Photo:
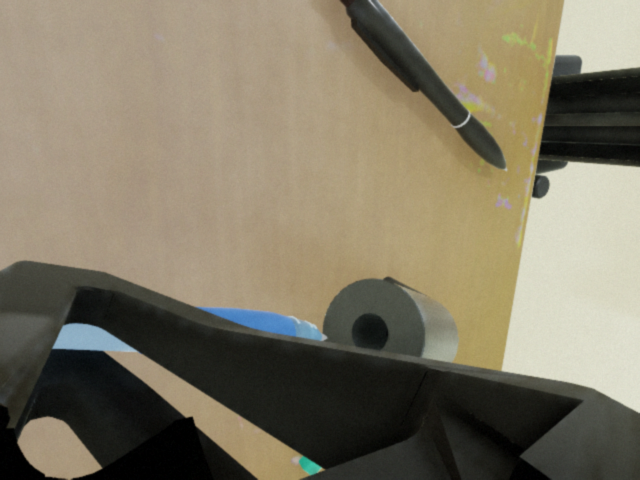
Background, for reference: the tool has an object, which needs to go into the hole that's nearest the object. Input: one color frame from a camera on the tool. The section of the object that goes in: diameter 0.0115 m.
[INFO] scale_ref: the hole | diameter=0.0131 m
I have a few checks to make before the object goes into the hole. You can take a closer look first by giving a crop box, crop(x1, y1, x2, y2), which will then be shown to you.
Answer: crop(270, 260, 410, 400)
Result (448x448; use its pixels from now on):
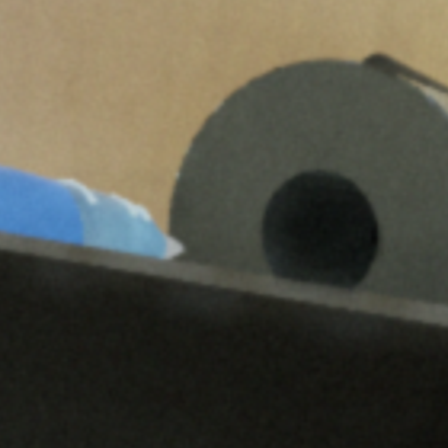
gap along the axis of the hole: 18.6 mm
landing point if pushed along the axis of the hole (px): (265, 250)
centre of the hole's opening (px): (318, 233)
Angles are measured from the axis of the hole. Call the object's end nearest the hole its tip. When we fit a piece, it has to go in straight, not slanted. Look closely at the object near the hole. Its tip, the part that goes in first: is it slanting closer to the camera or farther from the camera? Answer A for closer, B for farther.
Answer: A
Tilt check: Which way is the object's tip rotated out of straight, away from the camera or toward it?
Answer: The tip is rotated 9° toward the camera.
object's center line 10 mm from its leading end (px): (109, 244)
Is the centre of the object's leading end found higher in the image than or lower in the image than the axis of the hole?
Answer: lower
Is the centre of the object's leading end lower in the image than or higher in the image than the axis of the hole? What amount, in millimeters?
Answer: lower, 2.0 mm
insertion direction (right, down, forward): [0.50, 0.23, 0.83]
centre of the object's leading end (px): (180, 248)
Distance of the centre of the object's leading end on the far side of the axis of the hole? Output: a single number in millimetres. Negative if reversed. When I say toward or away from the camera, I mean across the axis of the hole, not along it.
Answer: +6.1
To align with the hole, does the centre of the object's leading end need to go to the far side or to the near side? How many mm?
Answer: near side, 6.1 mm
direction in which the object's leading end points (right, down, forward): [0.63, 0.22, 0.74]
